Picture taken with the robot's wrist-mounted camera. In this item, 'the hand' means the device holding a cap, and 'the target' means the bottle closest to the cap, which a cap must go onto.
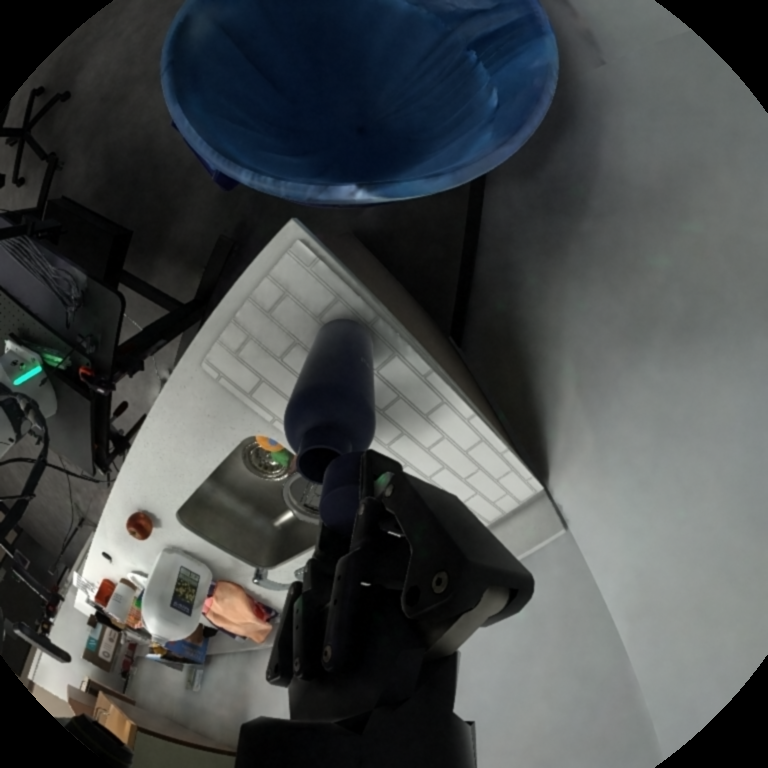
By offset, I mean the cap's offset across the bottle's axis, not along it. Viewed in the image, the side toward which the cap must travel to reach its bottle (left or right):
Left
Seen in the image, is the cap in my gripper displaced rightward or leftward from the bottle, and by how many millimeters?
Rightward, 24.0 mm
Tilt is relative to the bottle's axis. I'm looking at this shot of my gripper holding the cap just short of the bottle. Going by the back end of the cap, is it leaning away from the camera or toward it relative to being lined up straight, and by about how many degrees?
Toward the camera, 4°
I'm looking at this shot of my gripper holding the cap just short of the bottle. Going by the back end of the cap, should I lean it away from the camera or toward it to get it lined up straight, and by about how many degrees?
Away from the camera, 4°
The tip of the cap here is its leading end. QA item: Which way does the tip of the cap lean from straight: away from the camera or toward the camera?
The tip leans 4° away from the camera.
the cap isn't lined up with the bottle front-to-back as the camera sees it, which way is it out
forward, toward the camera
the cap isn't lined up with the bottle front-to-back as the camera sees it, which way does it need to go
back, away from the camera
